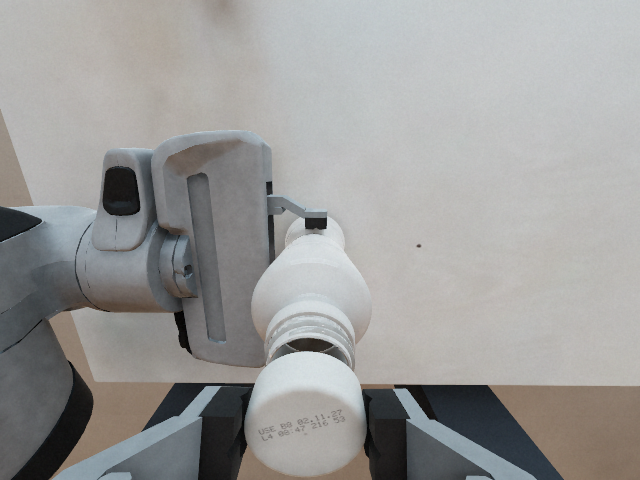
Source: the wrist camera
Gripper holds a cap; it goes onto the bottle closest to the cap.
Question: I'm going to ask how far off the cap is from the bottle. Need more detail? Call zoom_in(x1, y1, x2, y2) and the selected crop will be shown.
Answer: zoom_in(190, 240, 380, 430)
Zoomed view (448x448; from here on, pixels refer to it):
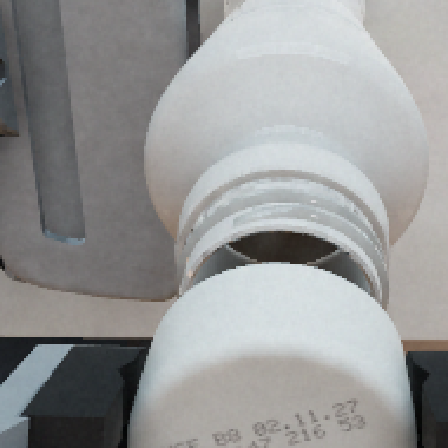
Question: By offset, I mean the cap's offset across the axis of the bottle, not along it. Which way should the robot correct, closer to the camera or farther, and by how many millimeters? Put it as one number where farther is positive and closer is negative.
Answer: -4 mm
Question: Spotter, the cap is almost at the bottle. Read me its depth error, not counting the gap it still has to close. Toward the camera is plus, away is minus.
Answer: -4 mm
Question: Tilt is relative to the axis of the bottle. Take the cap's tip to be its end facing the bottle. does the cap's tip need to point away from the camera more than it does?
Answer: no
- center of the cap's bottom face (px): [277, 368]
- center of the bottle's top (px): [280, 310]
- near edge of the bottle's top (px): [284, 223]
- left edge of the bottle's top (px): [176, 306]
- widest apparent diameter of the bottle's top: 206 px
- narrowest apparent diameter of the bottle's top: 163 px
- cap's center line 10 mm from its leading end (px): [273, 437]
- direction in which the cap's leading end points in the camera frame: [0.00, -0.24, 0.97]
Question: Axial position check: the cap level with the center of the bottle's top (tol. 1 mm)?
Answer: no
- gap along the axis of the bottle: 6 mm
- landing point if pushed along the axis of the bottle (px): [278, 330]
